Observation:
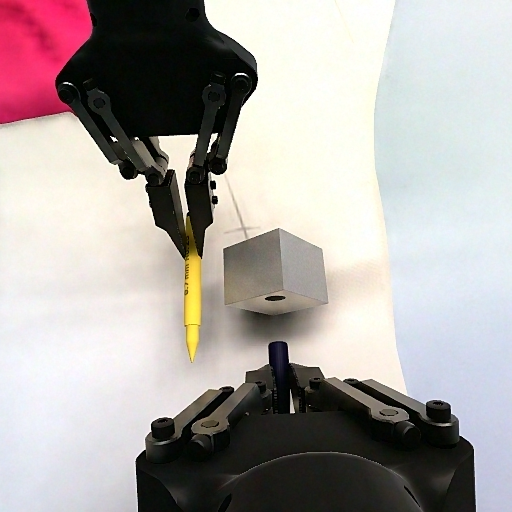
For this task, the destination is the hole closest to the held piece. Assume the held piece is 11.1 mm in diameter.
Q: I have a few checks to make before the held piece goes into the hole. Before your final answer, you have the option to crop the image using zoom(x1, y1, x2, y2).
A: zoom(170, 250, 350, 430)
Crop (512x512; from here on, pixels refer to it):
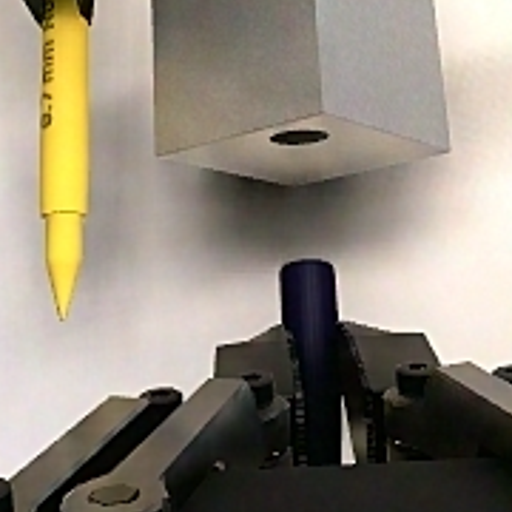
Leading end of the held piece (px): (306, 267)
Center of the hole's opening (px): (299, 137)
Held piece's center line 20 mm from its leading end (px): (313, 370)
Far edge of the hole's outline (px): (299, 144)
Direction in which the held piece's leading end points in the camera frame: [-0.04, -0.87, 0.49]
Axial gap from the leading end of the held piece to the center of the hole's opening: 26 mm
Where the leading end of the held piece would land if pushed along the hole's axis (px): (298, 141)
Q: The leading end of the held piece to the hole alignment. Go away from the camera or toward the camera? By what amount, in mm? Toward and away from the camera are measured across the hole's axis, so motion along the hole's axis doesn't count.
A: Unclear from this view: probably between 12 mm toward and 2 mm toward. A closer look or another angle would help.
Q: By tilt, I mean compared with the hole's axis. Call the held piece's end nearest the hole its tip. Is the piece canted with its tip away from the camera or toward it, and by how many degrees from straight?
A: Tip away from the camera, 9°
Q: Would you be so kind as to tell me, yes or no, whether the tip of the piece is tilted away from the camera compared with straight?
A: Yes
